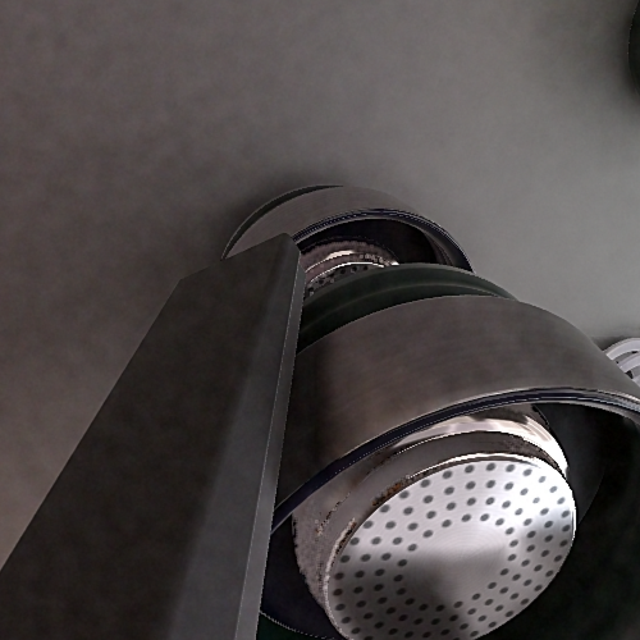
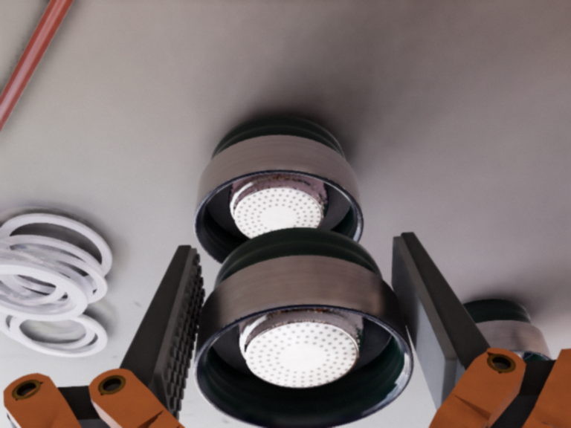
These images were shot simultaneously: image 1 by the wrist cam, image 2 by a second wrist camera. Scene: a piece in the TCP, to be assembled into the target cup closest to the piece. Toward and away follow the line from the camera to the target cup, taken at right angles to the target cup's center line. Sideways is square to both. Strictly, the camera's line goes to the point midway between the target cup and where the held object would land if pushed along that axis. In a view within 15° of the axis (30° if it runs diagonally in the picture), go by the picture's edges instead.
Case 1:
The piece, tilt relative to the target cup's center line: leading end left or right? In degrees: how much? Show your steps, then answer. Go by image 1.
Leading end at [393, 404]
30 mm back along its center line: [456, 562]
If it were straight, that would be at [485, 544]
The difference has a component of 34.6 px left
At about 7.59 px/mm, that's 34.6 / 7.59 = 4.6 mm
Its tail end leans asin(4.6 / 30) = 9° that way, so its leading end points right
Final answer: 9 deg right
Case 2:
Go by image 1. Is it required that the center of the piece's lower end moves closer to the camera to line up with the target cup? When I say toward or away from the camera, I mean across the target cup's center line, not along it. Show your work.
Image 1: leading end at [393, 404], target cup at [361, 344]
Image 2: leading end at [298, 287], target cup at [278, 231]
Let g be the gap along the axis, d the offset away from image 1's camera, and s the offset to the right in image 1
s ≈ -1.4 mm
In image 1 it looks 12.2 mm out along the axis: 0.63 g + 0.78 d + 0.01 s = 12.2
In image 2 it looks 6.7 mm across the axis (right is positive): -1.0 d + 0.05 s = 6.7
Solving: g = 27.8 mm, d = -6.8 mm
Final answer: No
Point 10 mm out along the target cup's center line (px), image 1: [377, 368]
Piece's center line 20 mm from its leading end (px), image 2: [301, 331]
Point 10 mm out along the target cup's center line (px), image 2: [279, 251]
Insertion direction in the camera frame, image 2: [-0.02, -0.75, 0.66]
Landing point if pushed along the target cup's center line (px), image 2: [295, 228]
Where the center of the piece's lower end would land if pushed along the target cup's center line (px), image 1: [343, 328]
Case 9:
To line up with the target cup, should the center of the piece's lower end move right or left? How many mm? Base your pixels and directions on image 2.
6.8 mm left
